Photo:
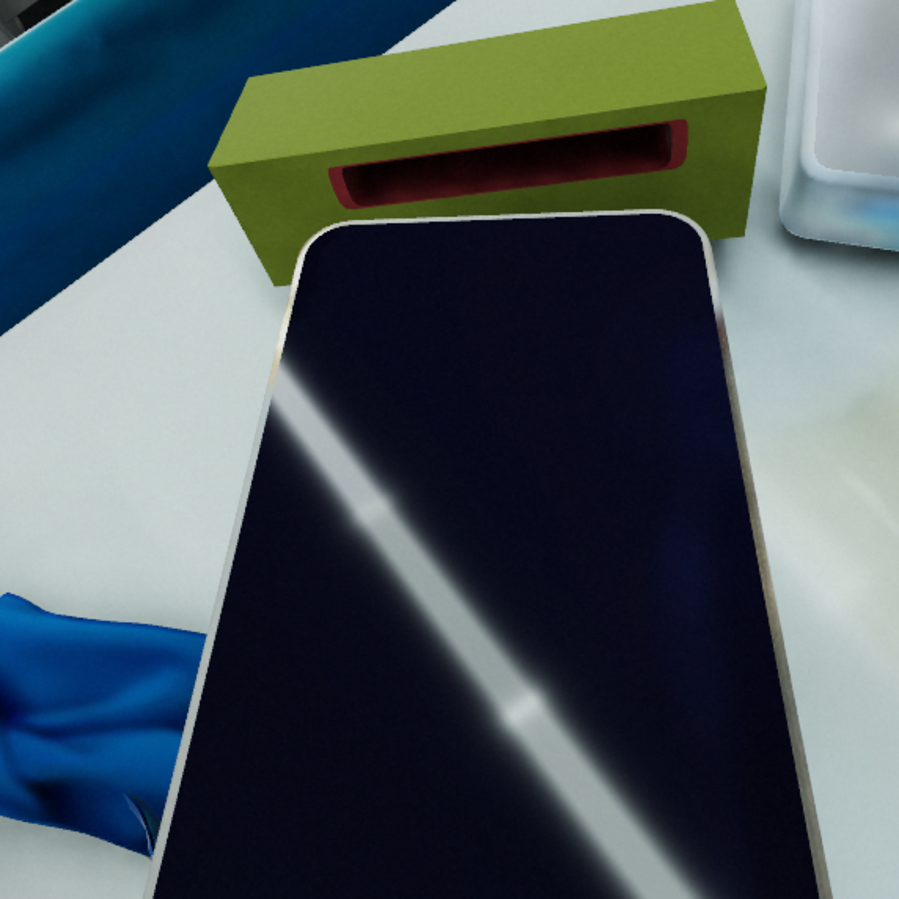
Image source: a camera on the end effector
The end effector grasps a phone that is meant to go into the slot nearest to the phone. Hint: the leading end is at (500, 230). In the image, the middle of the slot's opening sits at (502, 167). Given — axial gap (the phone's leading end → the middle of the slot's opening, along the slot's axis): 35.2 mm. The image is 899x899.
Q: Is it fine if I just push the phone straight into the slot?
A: Not yet. Swing the phone's rear end 5° nearer to the camera, pivoting on its leading end. Roll it 6° anticlockwise, as seen from its rear end. Move the phone 1.0 cm further from the camera. Then guide it straight in.
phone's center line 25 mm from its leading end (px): (497, 332)
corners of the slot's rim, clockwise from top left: (339, 168), (673, 122), (671, 167), (354, 207)
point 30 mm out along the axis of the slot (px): (498, 252)
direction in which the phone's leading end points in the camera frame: [0.05, -0.85, 0.52]
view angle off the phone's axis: 44°
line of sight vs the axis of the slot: 34°
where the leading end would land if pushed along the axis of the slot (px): (505, 129)
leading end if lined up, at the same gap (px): (497, 269)
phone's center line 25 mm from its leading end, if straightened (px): (496, 323)
